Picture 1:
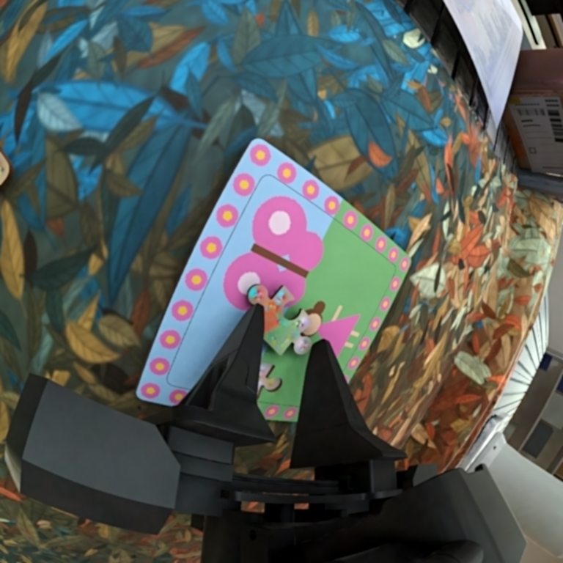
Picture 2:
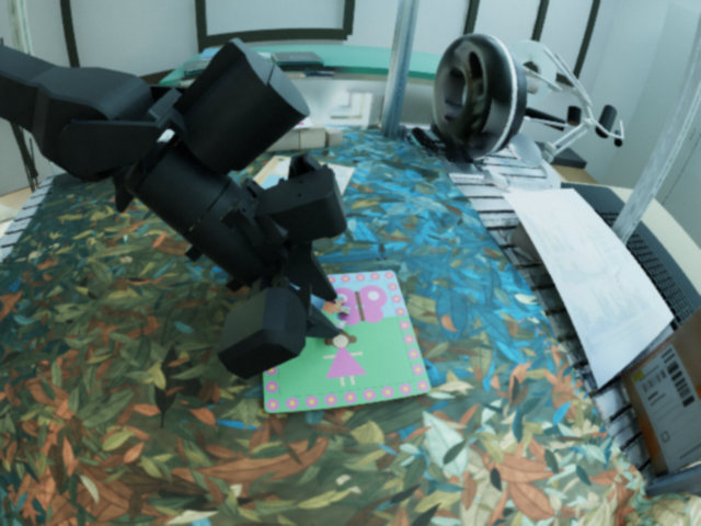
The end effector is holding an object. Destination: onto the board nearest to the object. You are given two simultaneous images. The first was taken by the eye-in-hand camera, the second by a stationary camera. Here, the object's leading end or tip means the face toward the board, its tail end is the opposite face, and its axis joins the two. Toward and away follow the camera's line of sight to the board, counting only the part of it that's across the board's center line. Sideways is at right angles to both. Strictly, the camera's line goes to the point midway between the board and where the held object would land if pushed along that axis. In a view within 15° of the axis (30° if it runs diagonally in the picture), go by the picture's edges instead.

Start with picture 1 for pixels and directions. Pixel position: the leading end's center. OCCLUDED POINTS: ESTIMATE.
[280, 320]

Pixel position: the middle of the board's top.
[300, 320]

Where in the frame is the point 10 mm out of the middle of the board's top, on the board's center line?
[309, 327]

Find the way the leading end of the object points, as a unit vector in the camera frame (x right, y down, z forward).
[-0.40, -0.21, 0.89]

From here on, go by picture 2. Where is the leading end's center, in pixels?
[333, 316]

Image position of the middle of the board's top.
[339, 332]

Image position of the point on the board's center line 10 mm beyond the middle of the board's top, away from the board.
[339, 327]

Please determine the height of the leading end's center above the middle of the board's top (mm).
4.5 mm

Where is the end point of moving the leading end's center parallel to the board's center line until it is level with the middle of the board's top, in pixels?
[333, 319]

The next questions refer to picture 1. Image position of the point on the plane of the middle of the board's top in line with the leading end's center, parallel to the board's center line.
[276, 317]

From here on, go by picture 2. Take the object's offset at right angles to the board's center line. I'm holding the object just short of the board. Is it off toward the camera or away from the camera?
It's off away from the camera.

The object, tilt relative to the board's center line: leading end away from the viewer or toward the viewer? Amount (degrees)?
toward, 6 degrees

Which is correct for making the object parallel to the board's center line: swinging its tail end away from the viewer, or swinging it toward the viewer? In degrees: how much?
toward, 6 degrees
